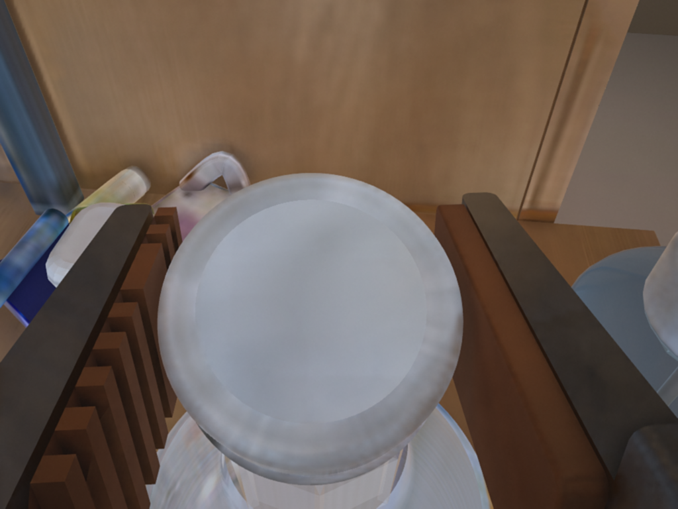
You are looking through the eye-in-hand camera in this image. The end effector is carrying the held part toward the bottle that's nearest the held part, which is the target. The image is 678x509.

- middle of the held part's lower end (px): (312, 344)
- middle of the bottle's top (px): (315, 391)
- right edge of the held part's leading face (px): (442, 342)
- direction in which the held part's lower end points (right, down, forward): [-0.04, 0.35, 0.93]
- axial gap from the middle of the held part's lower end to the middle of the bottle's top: 6 mm
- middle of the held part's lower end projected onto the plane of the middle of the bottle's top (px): (312, 371)
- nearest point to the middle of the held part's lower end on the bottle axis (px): (315, 364)
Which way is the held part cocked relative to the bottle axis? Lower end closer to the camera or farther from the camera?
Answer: farther
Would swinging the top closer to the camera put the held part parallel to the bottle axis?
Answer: no
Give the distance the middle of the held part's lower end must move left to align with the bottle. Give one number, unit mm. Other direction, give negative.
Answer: 0
